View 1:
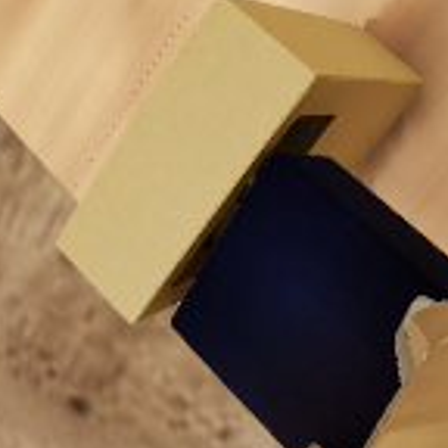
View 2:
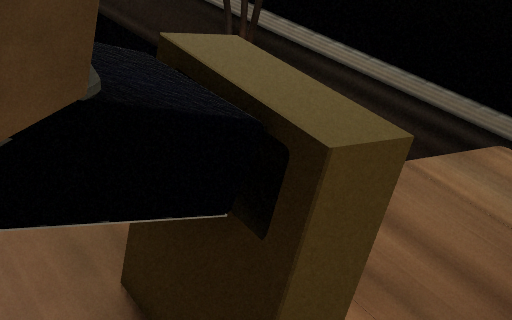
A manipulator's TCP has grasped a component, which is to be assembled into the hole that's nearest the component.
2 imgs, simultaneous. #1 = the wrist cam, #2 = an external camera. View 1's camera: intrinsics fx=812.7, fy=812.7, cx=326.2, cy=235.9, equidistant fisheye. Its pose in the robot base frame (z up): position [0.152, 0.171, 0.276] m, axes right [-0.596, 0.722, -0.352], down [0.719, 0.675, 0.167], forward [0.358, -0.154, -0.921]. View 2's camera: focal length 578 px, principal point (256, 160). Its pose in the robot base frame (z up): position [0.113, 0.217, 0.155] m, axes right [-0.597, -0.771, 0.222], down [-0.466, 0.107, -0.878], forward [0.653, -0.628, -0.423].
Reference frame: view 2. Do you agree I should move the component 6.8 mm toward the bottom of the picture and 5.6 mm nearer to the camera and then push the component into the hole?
No. Swing the component's back end 8° toward the bottom of the picture and 10° further from the camera, pivoting on its leading end. Then make that move, and slide it straight in.
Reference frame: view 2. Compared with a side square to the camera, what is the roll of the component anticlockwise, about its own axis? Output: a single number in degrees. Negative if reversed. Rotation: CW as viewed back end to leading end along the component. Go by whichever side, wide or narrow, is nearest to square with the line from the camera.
-20
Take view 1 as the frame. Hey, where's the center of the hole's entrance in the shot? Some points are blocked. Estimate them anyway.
(253, 200)
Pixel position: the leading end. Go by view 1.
(245, 237)
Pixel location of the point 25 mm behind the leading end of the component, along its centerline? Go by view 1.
(309, 299)
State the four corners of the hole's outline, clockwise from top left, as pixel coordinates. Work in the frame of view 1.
(297, 116), (338, 113), (219, 267), (168, 289)
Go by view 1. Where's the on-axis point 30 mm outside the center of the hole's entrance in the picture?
(335, 276)
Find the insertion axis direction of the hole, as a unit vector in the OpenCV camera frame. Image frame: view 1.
[-0.72, -0.67, 0.15]
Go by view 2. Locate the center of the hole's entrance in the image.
(215, 147)
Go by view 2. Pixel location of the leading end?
(188, 127)
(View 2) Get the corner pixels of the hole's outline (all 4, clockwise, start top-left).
(173, 65), (291, 149), (264, 243), (159, 146)
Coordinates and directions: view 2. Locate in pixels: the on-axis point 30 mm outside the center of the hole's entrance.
(123, 158)
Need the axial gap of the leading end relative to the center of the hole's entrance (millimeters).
5.3
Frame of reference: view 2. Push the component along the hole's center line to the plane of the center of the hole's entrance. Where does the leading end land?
(202, 126)
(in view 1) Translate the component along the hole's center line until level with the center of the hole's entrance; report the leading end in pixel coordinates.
(231, 224)
